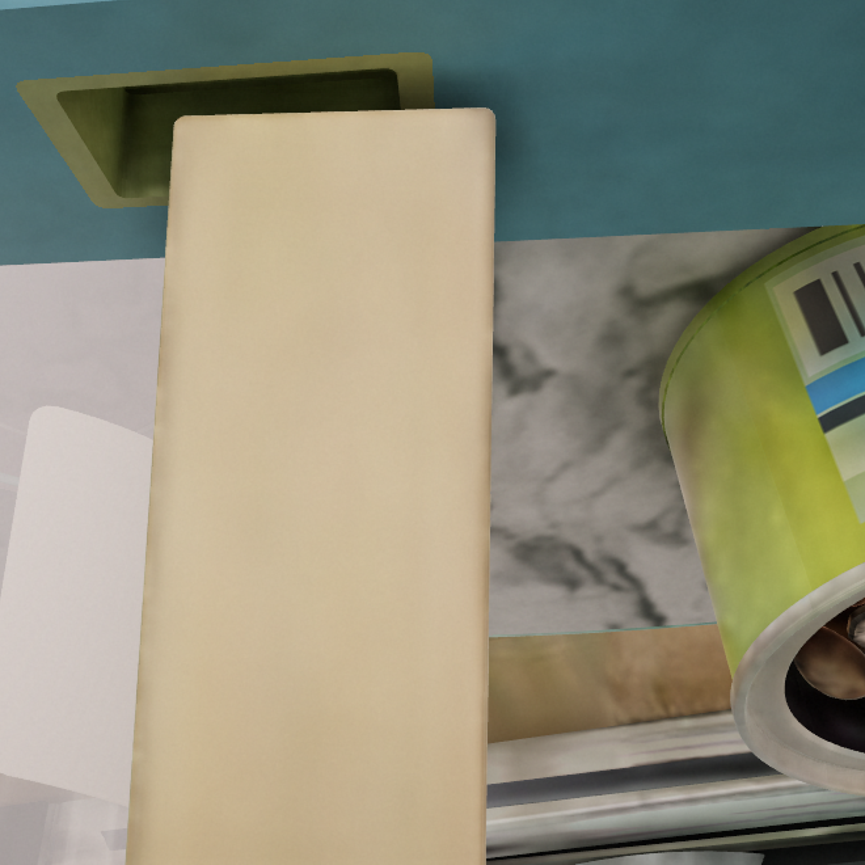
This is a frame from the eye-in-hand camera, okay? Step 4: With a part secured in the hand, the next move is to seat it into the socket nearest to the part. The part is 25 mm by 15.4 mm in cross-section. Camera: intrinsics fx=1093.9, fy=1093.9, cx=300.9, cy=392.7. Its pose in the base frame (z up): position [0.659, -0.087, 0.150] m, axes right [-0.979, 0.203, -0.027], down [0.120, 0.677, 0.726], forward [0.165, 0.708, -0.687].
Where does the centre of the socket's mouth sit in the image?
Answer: (242, 140)

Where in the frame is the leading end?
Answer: (342, 147)

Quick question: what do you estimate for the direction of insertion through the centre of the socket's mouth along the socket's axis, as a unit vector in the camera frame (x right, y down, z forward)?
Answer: [0.02, -0.95, 0.31]

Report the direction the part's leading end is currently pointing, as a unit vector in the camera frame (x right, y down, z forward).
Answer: [0.04, -0.98, 0.17]

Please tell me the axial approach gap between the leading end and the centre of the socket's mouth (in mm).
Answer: 2.0

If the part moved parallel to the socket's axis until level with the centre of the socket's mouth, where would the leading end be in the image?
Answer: (342, 126)

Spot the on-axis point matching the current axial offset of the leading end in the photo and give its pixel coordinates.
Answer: (241, 160)

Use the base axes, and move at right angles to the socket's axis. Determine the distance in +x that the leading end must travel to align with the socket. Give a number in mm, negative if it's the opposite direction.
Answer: 8.8

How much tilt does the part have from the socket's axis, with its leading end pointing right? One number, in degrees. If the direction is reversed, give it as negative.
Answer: 1

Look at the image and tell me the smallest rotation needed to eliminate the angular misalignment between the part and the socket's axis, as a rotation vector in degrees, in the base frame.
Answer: [8, -3, 1]

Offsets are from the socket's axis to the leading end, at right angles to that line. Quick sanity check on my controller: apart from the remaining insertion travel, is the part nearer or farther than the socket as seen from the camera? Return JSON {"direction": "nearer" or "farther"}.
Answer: {"direction": "nearer"}

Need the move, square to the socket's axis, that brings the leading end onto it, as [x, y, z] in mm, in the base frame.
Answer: [8.8, 0.3, -0.9]

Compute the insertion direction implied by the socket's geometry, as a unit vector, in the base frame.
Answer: [-0.08, -0.42, -0.91]

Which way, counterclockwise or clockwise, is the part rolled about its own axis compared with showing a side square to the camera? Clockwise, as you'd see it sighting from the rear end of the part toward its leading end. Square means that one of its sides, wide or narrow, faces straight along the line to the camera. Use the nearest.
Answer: Counterclockwise

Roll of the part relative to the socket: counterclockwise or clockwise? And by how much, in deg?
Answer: 1° counterclockwise

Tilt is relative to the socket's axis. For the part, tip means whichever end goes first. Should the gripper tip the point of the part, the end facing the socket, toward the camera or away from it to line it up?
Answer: Away from it

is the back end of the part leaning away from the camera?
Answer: yes
